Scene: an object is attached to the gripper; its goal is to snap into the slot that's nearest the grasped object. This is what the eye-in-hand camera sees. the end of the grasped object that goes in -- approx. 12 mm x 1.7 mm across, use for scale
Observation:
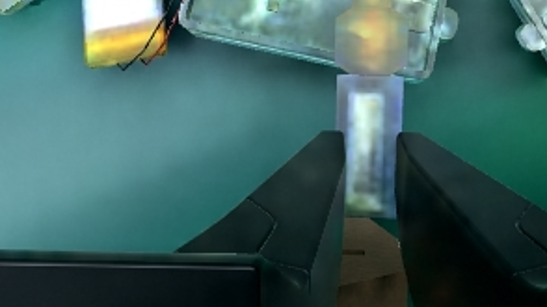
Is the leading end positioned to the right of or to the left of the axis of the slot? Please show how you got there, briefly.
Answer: Leading end at (366, 216), slot at (330, 252)
Gap along the axis ≈ 9.0 mm
Pushed straight in, it lands at (365, 265)
Its miss has a component of 35.2 px to the right
Scale that way ≈ 5.34 px/mm
Offset = 35.2 / 5.34 = 6.6 mm
Answer: Right

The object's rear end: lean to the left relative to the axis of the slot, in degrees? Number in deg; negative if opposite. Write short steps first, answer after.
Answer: Leading end at (366, 216)
30 mm back along its center line: (370, 51)
If it were straight, that would be at (369, 51)
The difference has a component of 0.7 px to the right
At about 5.59 px/mm, that's 0.7 / 5.59 = 0.1 mm
Its rear end leans asin(0.1 / 30) = 0° that way
Answer: 0

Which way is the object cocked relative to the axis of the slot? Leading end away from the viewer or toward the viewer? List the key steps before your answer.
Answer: If it were straight, the object would be seen about 72° from end-on
It's seen about 74° from end-on
Its rear end leans 74 - 72 = 2° away from the viewer, so its leading end points toward the viewer
Answer: Toward

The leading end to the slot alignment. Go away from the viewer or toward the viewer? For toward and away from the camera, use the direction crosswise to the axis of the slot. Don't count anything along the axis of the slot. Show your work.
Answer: Leading end at (366, 216), slot at (330, 252)
Gap along the axis ≈ 9.0 mm
Pushed straight in, it lands at (365, 265)
Its miss has a component of 12.2 px toward the viewer
Scale that way ≈ 2.11 px/mm
Offset = 12.2 / 2.11 = 5.8 mm
Answer: Away

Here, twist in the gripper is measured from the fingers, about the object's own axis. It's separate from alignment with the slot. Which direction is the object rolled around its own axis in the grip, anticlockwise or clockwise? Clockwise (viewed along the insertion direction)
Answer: Clockwise

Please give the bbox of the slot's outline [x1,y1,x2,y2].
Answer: [297, 249, 364, 255]

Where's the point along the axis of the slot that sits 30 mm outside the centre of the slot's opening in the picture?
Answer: (332, 97)
